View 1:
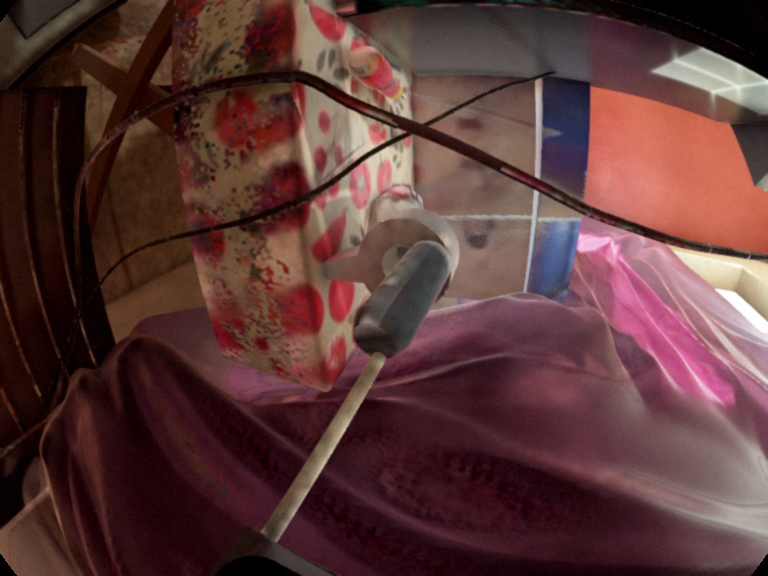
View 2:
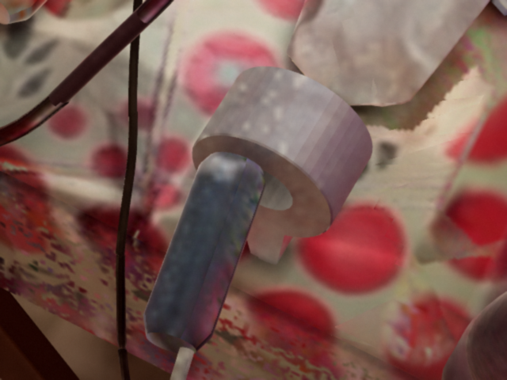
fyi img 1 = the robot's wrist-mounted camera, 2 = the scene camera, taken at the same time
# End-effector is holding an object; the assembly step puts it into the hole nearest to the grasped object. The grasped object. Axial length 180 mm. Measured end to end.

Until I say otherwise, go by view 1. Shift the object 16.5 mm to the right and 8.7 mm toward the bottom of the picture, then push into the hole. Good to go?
Not yet. That move goes the wrong way. Tilt the object's tail end 5 deg to the right and 11 deg toward the top of the picture, pivoting on its leading end. Move the object 16.5 mm to the left and 8.7 mm toward the bottom of the picture. Then guide it straight in.

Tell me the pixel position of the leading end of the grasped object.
(432, 257)

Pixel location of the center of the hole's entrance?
(402, 266)

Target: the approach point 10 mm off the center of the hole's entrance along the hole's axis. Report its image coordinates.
(396, 273)

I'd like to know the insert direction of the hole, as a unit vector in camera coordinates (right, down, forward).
[0.33, -0.38, 0.86]

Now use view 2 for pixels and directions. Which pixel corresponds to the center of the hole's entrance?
(260, 187)

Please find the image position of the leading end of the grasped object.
(237, 163)

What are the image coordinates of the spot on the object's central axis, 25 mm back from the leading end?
(213, 232)

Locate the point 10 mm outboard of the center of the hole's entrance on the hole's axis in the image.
(246, 211)

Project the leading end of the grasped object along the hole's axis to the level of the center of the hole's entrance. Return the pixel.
(244, 151)

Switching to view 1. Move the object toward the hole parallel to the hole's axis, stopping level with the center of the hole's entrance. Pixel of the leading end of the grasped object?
(434, 254)
